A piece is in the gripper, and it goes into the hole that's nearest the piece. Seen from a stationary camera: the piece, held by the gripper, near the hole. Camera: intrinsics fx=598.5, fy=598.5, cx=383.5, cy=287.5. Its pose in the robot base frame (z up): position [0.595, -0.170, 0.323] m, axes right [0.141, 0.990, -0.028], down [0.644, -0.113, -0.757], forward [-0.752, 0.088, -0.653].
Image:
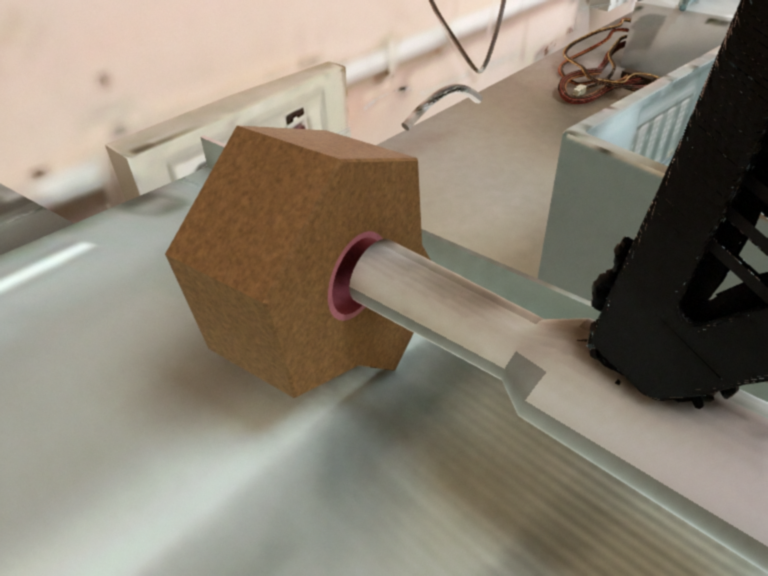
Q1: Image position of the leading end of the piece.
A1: [372, 270]

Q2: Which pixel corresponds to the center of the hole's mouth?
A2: [359, 275]

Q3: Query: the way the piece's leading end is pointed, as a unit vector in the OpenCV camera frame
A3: [-0.77, -0.43, 0.46]

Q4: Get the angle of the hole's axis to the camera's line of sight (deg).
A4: 61°

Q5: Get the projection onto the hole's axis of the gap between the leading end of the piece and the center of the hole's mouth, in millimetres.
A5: 2.5 mm

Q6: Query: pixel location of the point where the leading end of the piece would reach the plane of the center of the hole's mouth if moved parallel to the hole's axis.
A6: [364, 266]

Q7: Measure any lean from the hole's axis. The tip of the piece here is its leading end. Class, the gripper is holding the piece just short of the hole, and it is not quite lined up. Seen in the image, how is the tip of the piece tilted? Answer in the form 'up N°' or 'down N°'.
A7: up 5°

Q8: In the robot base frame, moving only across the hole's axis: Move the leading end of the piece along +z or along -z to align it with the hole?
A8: -z

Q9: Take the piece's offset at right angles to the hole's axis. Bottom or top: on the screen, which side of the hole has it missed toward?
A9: top

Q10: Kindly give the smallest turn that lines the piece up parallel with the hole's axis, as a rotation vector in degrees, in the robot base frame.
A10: [2, -2, 5]

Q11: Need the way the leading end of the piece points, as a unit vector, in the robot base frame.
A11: [-0.74, -0.68, 0.05]

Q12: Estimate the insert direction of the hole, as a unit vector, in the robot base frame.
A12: [-0.68, -0.73, 0.00]

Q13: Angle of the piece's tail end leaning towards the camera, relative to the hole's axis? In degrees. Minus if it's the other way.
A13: 1
